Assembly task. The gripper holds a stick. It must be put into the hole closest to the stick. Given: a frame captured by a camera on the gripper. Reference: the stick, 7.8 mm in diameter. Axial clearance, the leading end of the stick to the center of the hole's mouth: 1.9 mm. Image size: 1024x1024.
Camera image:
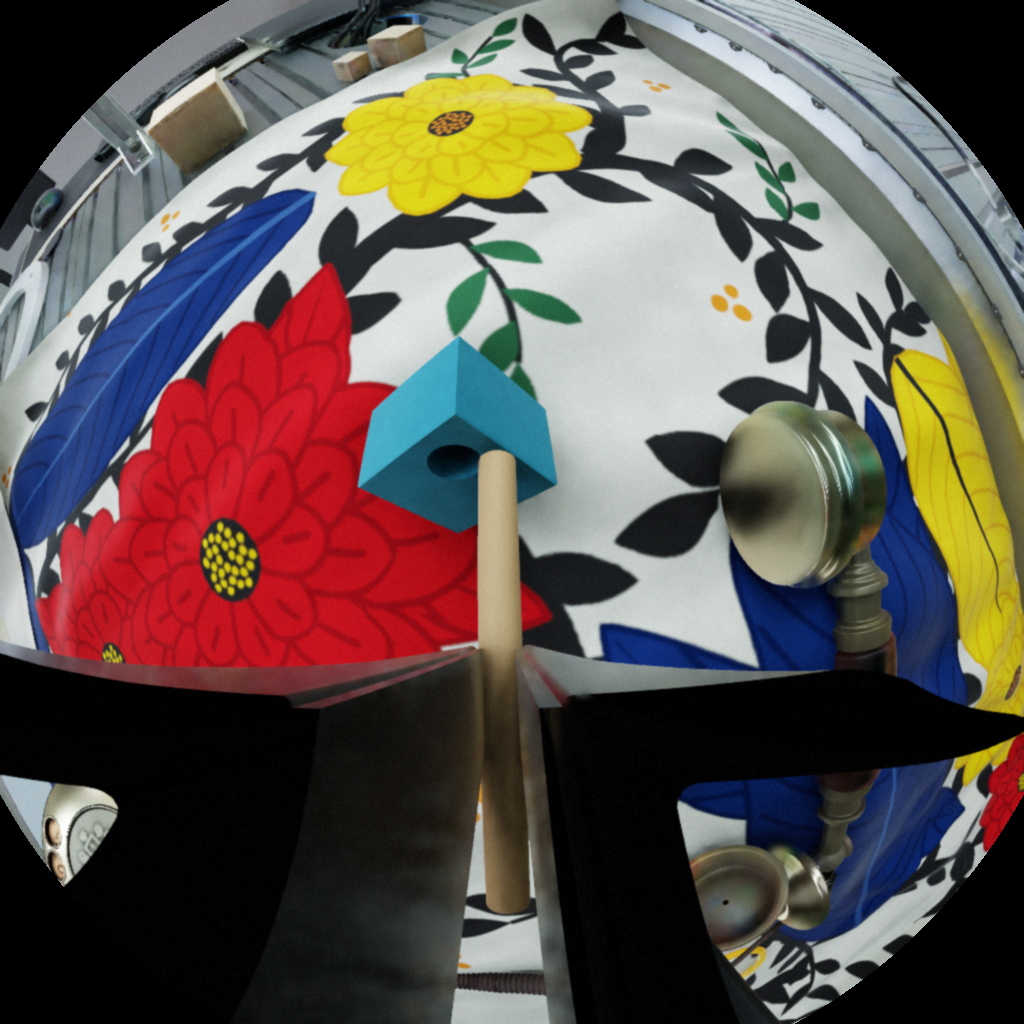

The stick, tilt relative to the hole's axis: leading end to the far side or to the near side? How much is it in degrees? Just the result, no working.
6.2° to the near side

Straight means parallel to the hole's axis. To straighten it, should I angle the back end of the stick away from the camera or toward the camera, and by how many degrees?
Toward the camera, 6.2 degrees

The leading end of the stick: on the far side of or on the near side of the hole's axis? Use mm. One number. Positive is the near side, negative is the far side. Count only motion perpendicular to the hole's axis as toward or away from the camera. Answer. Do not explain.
3

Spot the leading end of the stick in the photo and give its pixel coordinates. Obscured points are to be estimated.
(497, 458)

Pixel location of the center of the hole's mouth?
(454, 463)

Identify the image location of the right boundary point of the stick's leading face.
(515, 459)

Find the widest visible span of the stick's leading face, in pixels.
37

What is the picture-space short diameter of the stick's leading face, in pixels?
20

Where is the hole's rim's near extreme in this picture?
(453, 444)

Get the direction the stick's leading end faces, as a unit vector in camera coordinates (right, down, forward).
[-0.03, -0.91, 0.42]

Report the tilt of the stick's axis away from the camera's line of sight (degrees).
57.5

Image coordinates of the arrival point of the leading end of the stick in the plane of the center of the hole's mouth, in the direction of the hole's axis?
(496, 452)

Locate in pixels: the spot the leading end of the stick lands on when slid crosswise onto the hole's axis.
(454, 469)

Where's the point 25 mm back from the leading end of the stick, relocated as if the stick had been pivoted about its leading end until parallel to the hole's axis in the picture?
(503, 569)
